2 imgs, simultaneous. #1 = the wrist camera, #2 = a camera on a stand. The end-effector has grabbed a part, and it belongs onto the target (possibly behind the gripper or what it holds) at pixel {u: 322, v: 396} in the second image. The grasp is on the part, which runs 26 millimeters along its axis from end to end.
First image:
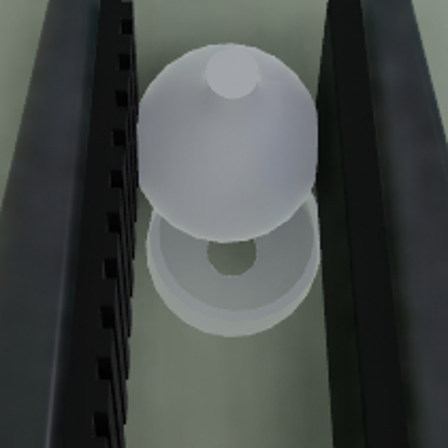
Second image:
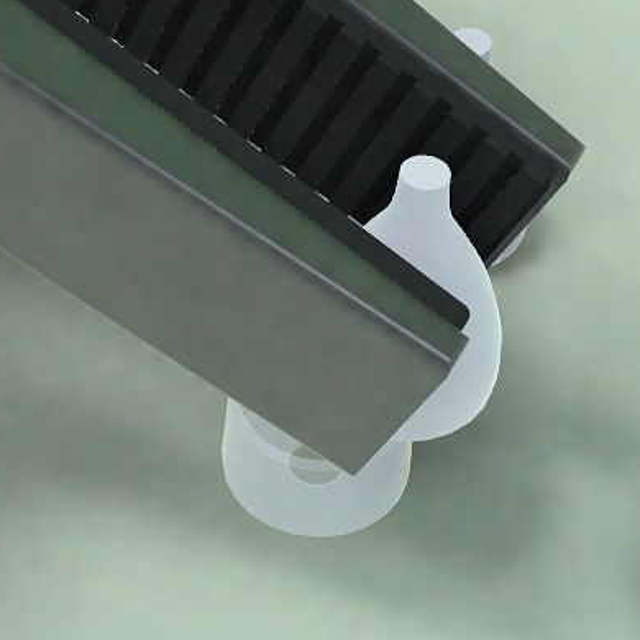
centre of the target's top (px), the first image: (236,232)
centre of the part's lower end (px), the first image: (225,152)
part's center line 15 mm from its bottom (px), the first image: (229,110)
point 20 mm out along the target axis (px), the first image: (246,190)
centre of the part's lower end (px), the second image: (397,368)
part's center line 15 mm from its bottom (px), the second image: (412,261)
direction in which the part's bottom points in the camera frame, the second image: [-0.08, 0.60, 0.79]
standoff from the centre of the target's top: 6.9 mm
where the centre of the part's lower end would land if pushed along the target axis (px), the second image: (391,412)
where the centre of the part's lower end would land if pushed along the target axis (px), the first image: (223,168)
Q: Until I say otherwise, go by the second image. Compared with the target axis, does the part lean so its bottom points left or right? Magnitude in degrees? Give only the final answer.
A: 0 degrees
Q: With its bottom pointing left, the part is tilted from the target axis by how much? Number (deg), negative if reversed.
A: 0
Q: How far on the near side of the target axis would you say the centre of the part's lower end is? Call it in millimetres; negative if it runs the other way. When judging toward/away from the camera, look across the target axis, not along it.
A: 1.2
